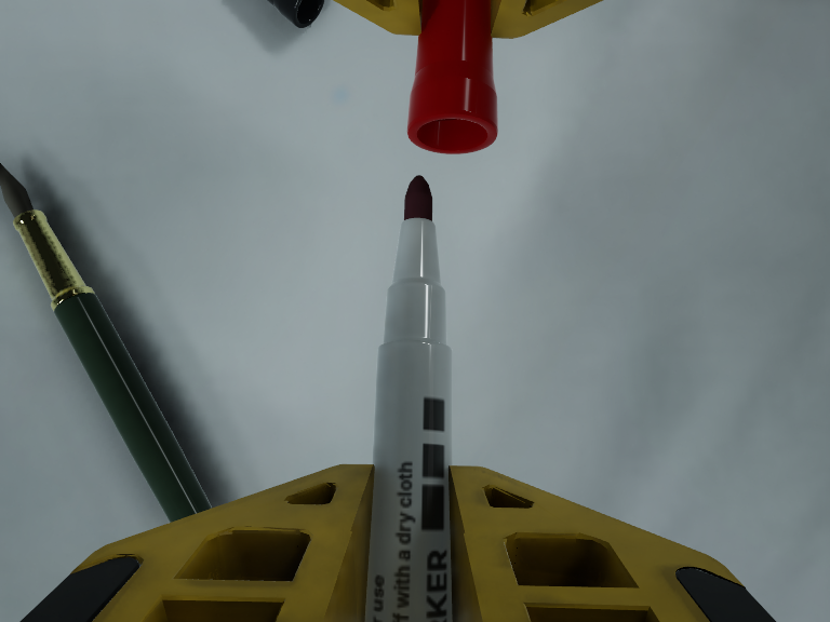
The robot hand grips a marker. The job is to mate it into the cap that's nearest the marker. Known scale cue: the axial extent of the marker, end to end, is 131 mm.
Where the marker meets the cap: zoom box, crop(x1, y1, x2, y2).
crop(280, 80, 590, 390)
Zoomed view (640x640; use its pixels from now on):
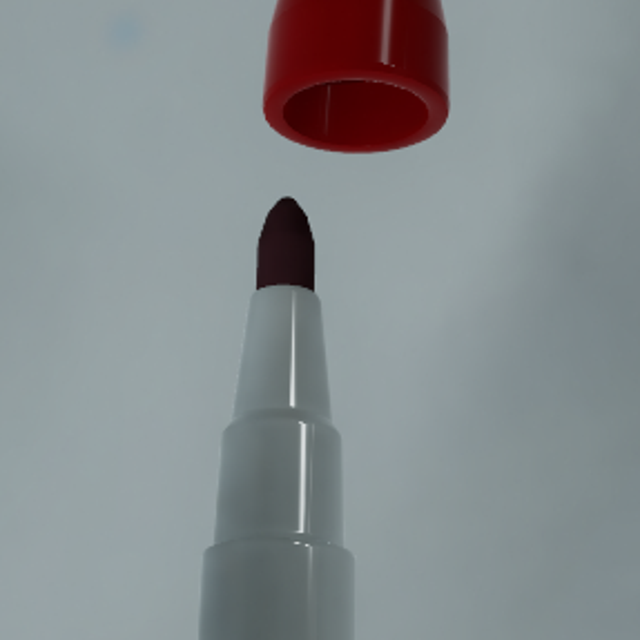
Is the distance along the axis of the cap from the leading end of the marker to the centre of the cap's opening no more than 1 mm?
no
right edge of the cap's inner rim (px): (426, 118)
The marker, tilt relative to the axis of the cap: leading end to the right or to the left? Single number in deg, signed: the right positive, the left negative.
-1.3
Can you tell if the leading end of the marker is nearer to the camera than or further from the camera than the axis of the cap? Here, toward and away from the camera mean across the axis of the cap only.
further
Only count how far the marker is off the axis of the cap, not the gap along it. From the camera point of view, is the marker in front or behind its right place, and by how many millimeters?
Behind, 8.0 mm
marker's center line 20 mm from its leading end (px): (281, 438)
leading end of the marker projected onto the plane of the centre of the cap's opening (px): (289, 158)
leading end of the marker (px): (287, 199)
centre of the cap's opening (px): (355, 116)
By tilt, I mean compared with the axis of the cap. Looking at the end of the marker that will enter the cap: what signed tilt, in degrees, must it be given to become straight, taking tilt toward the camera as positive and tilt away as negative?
5.8°
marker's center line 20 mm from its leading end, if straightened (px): (275, 445)
